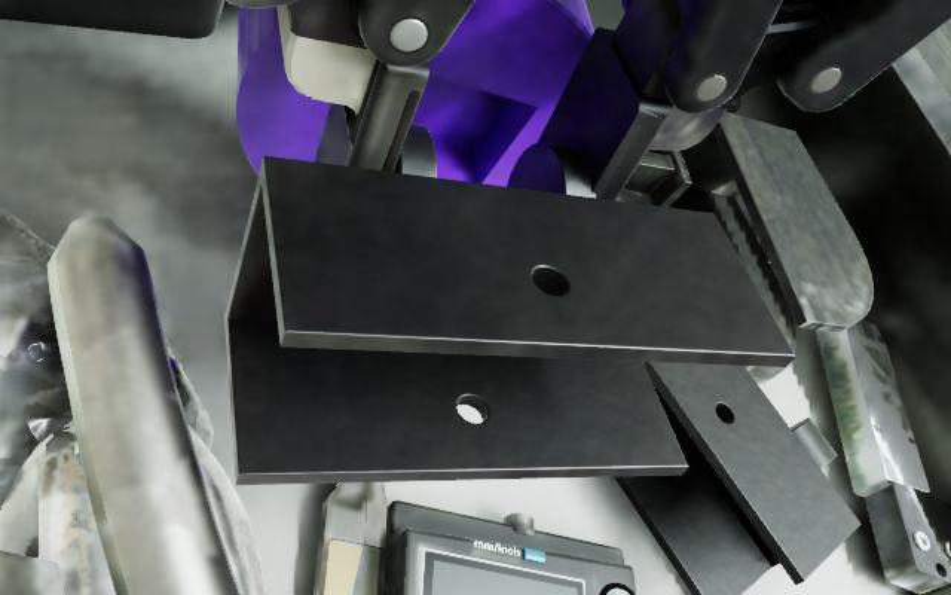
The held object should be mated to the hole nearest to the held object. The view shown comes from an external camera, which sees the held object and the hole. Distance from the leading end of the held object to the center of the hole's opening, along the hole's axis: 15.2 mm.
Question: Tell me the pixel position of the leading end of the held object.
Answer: (458, 157)
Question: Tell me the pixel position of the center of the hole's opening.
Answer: (426, 127)
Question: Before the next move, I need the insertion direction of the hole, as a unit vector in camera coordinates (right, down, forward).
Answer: [-0.13, -0.83, 0.54]
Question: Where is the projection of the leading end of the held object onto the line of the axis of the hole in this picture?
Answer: (434, 184)
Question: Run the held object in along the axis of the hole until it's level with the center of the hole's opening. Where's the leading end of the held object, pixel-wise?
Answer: (448, 99)
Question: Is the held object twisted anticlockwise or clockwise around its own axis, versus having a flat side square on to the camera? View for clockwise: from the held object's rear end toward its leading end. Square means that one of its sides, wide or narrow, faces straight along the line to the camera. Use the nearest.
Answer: clockwise
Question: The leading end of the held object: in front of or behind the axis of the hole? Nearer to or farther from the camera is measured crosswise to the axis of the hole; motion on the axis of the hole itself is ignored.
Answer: in front
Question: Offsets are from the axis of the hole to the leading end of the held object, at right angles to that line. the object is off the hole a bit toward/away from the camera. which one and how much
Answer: toward, 6.7 mm
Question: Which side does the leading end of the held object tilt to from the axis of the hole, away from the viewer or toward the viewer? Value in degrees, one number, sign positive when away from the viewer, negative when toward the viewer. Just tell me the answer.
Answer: 5.6
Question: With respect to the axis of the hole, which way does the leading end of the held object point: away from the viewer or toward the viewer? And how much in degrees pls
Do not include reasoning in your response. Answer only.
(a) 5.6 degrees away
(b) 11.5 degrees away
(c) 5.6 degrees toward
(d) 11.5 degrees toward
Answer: a
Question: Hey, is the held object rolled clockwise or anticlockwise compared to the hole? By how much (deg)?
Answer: anticlockwise, 6.1 degrees
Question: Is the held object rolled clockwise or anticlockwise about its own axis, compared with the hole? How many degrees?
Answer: anticlockwise, 6.1 degrees
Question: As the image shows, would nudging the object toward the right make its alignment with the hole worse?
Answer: Yes
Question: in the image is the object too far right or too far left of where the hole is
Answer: too far right
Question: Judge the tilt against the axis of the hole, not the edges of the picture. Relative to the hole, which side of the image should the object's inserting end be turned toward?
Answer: Right
